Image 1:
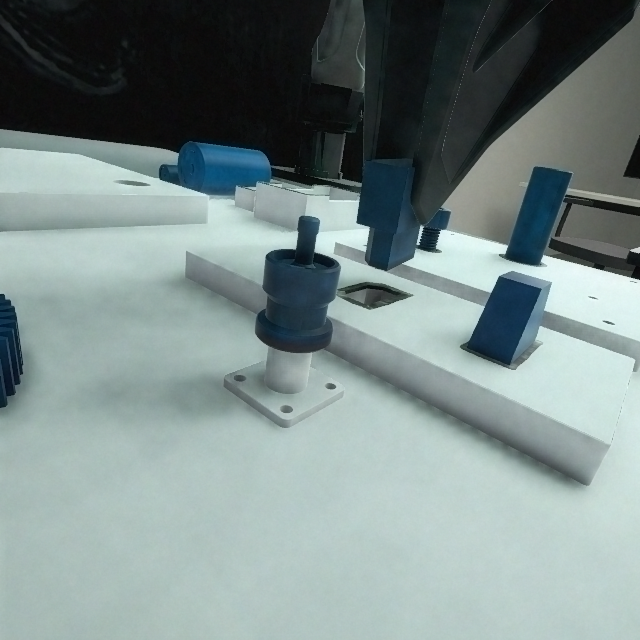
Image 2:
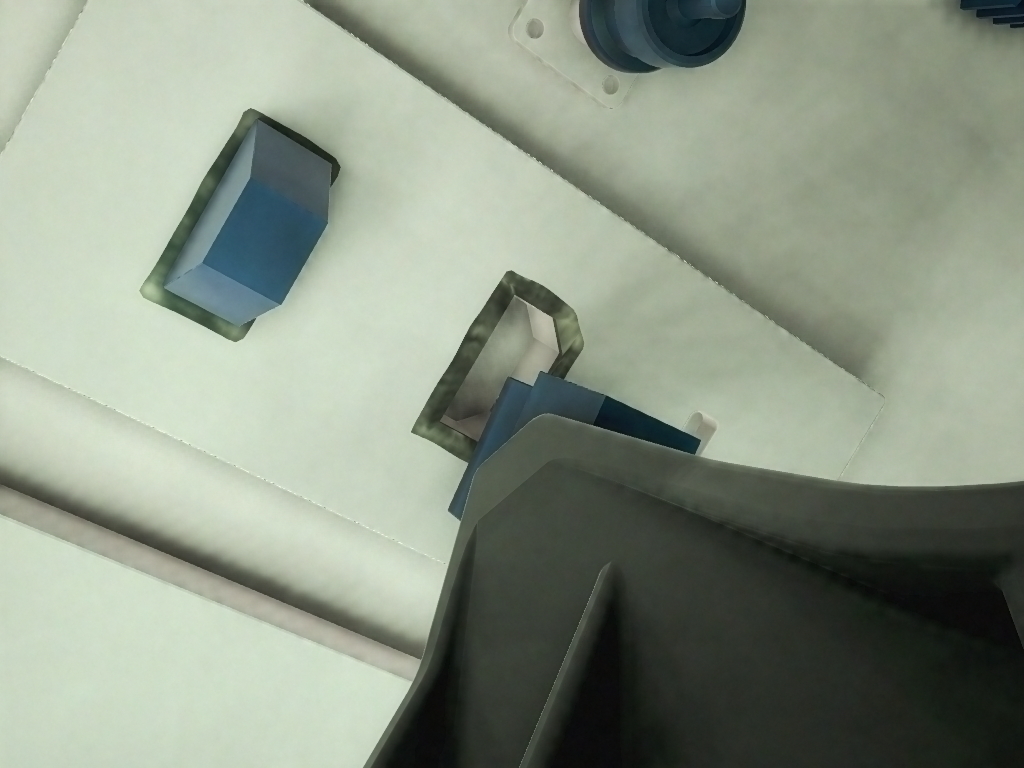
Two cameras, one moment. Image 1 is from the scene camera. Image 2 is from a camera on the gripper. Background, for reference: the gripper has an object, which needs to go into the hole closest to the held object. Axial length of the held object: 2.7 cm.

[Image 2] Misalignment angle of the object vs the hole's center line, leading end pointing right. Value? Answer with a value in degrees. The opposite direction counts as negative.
-2
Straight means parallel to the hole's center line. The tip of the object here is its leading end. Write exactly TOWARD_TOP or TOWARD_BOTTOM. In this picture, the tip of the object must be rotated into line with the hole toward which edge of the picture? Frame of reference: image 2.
TOWARD_TOP
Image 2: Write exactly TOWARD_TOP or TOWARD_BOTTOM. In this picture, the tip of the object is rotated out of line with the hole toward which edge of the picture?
TOWARD_BOTTOM
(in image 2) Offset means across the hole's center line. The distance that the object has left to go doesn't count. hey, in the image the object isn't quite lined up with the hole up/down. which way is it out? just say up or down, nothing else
down
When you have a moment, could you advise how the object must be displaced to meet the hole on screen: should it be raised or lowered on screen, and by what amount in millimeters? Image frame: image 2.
Raised, 7.5 mm
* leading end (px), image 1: (387, 259)
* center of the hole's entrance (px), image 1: (370, 293)
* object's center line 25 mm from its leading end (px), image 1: (403, 169)
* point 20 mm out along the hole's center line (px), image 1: (385, 222)
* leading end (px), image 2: (508, 456)
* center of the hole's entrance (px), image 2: (508, 376)
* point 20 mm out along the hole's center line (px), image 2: (570, 421)
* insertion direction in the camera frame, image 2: [-0.34, -0.25, 0.91]
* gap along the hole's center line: 8.5 mm
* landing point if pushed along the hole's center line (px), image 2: (486, 435)
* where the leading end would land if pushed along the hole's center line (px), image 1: (381, 287)
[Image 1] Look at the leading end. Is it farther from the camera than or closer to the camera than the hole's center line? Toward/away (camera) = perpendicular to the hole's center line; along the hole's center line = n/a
farther
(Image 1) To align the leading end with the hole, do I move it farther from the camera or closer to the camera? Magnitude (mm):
closer, 7.7 mm
